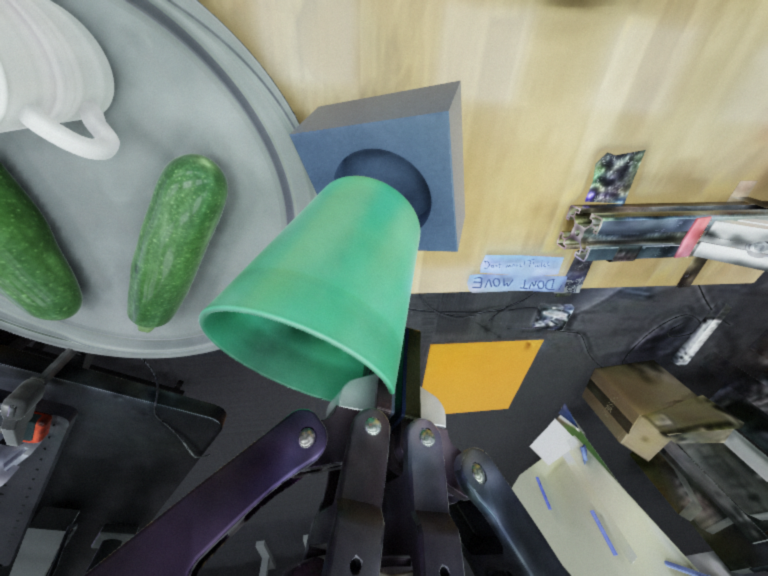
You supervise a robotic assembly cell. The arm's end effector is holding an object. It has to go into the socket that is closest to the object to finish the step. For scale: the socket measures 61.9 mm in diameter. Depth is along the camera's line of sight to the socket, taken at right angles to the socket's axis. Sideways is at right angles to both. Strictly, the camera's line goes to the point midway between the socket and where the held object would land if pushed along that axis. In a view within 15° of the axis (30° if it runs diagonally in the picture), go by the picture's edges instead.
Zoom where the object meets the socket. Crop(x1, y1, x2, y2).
crop(190, 0, 610, 420)
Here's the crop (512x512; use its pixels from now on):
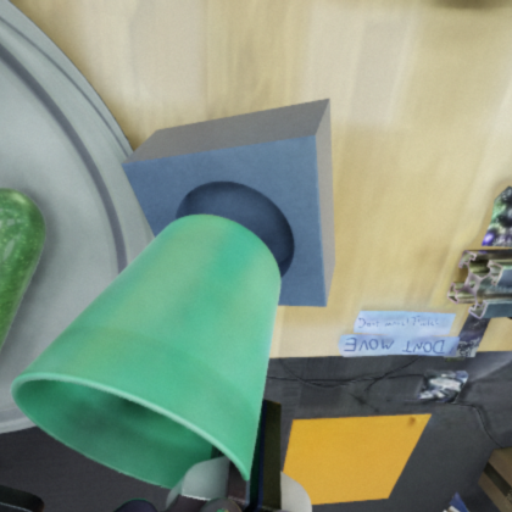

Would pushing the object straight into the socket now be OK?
No. Move the object 5 mm farther from the camera. Then guide it straight in.

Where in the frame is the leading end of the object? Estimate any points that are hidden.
(218, 272)

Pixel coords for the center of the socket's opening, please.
(232, 243)

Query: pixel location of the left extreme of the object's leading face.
(158, 240)

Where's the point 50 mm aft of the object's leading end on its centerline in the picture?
(174, 360)

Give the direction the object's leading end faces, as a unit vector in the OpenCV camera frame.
[0.28, -0.76, 0.58]

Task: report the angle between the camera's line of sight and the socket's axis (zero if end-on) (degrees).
40°

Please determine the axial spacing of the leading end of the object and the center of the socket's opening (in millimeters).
28 mm

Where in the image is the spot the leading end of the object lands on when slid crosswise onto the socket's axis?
(214, 279)

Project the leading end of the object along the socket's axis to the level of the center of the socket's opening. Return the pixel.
(236, 235)
